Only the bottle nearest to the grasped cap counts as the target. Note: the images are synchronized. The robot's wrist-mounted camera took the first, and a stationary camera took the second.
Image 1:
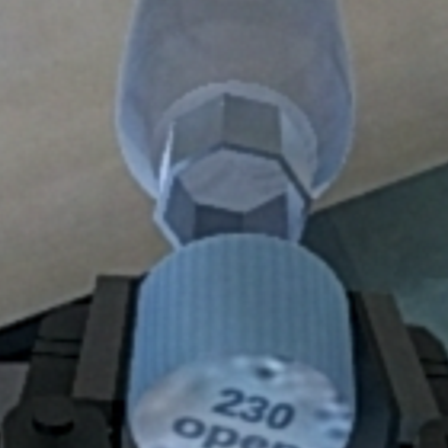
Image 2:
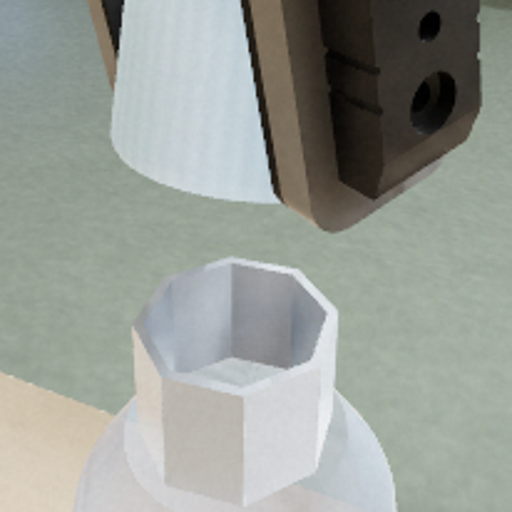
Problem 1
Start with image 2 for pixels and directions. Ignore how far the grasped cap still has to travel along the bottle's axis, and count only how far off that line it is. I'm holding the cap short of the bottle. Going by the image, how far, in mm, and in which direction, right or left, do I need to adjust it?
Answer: 0.7 mm, left
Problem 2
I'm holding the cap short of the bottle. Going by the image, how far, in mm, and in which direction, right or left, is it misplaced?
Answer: 0.7 mm, right
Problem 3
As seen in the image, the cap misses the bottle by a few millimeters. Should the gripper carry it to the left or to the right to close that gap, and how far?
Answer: To the left, 0.7 mm
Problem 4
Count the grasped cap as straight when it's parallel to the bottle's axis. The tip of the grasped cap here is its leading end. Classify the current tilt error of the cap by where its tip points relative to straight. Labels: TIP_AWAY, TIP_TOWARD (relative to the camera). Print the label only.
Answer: TIP_TOWARD
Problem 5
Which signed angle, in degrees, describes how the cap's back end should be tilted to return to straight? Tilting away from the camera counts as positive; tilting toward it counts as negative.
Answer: -6°
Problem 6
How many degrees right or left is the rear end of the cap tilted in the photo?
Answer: 6° right.
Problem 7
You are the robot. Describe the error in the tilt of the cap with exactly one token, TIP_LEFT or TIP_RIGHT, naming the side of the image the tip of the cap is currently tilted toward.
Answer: TIP_LEFT
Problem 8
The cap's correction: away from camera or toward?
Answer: Toward the camera.
